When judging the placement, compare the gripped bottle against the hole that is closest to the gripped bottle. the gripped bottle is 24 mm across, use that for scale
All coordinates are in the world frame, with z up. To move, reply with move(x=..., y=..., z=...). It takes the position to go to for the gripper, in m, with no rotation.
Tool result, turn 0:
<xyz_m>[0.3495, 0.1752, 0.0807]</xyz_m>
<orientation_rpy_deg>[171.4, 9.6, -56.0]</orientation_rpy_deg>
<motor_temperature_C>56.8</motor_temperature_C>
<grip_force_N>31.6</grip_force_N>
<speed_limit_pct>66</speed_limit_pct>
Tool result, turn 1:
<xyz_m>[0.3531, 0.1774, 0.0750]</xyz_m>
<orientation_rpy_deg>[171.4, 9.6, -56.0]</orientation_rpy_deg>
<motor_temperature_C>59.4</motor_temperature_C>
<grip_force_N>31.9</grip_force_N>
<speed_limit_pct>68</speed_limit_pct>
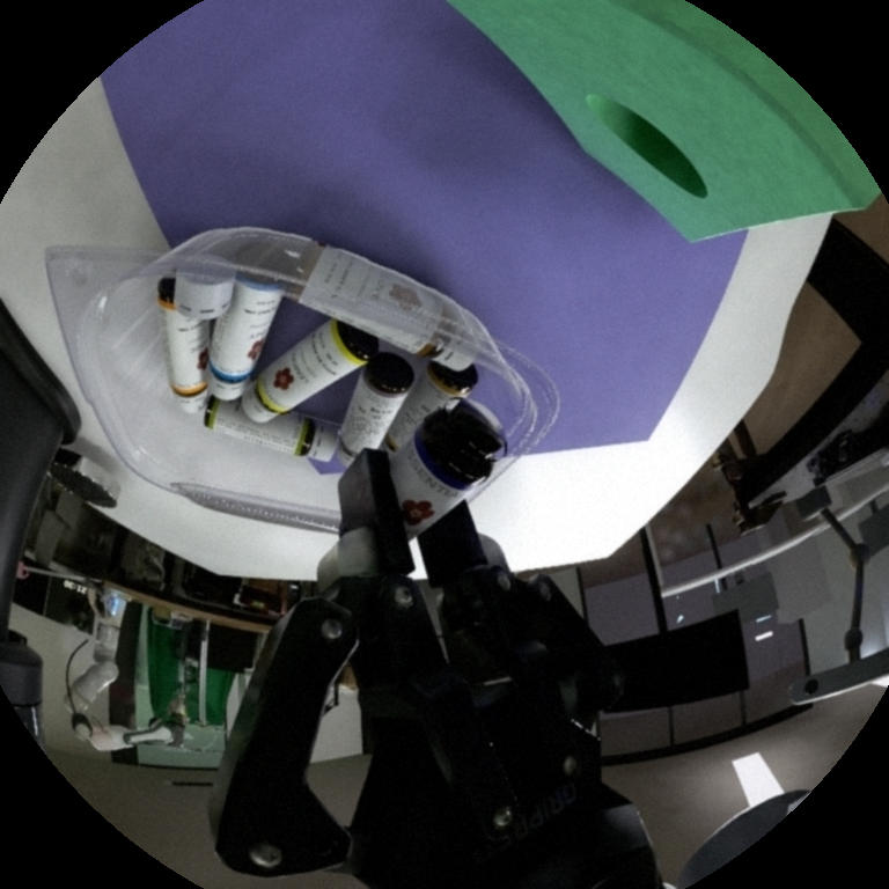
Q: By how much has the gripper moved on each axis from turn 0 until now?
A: [0.0036, 0.0022, -0.0057]
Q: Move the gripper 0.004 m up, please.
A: move(x=0.3531, y=0.1774, z=0.0790)
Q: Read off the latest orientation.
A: [171.4, 9.6, -56.0]
